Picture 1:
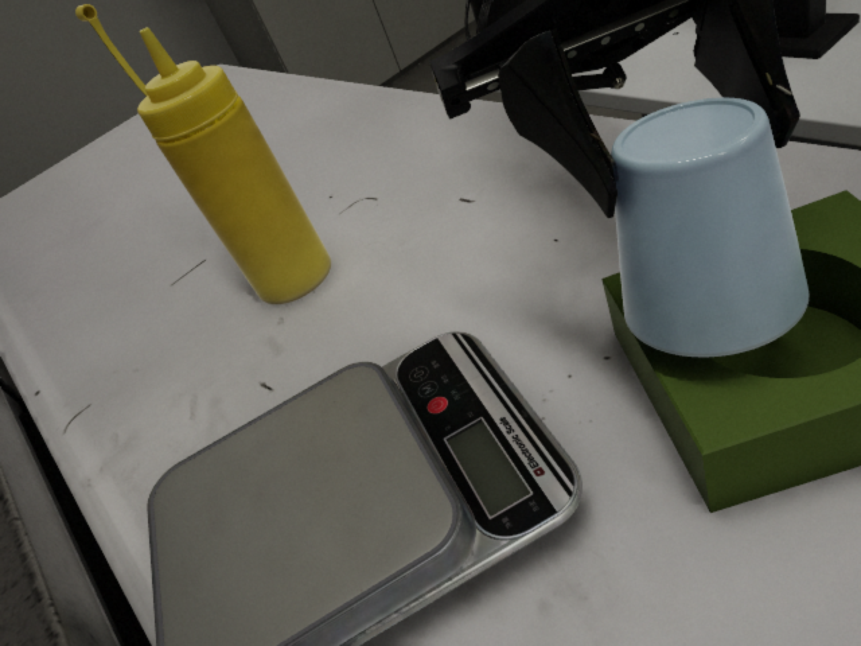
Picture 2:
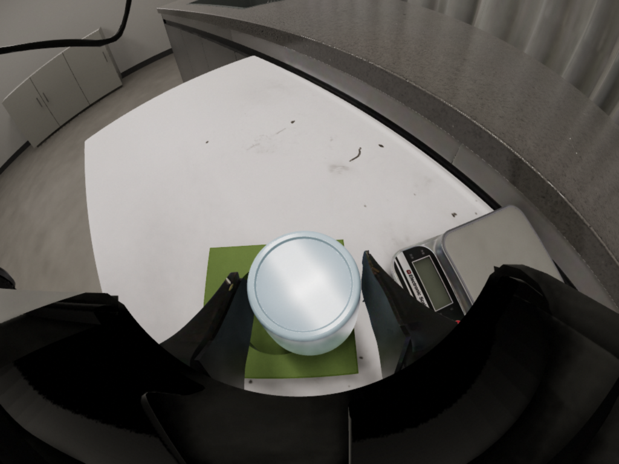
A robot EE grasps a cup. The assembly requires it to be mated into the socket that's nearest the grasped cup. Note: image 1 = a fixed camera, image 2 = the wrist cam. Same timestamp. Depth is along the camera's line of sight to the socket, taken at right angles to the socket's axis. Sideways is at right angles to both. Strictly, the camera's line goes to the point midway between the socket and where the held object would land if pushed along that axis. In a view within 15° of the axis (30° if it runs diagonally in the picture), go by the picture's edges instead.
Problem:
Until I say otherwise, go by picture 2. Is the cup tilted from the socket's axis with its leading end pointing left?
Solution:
No

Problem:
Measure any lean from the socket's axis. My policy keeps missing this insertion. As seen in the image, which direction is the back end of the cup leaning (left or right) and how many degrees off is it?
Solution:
Left, 2 degrees

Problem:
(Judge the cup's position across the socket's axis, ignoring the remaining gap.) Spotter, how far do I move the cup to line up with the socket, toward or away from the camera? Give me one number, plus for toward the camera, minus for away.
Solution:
-13.2 mm

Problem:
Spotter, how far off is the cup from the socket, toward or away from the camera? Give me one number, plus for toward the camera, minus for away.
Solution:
+13.2 mm

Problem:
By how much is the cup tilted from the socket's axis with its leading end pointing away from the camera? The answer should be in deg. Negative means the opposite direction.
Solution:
+7

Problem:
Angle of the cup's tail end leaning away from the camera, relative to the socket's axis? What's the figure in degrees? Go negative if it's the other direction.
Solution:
-7
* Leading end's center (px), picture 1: [711, 300]
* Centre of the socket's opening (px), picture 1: [778, 307]
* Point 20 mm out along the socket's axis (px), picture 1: [778, 273]
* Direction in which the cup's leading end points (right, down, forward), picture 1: [0.34, 0.77, 0.53]
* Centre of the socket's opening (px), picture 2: [277, 305]
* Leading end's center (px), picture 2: [309, 306]
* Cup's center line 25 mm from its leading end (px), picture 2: [308, 301]
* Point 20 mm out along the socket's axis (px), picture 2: [273, 298]
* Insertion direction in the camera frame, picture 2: [0.04, 0.51, 0.86]
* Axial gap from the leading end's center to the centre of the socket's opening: 12.7 mm
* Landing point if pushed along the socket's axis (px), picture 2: [310, 310]
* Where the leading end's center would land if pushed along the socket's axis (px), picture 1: [713, 320]

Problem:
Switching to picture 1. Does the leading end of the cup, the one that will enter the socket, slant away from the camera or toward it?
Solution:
toward
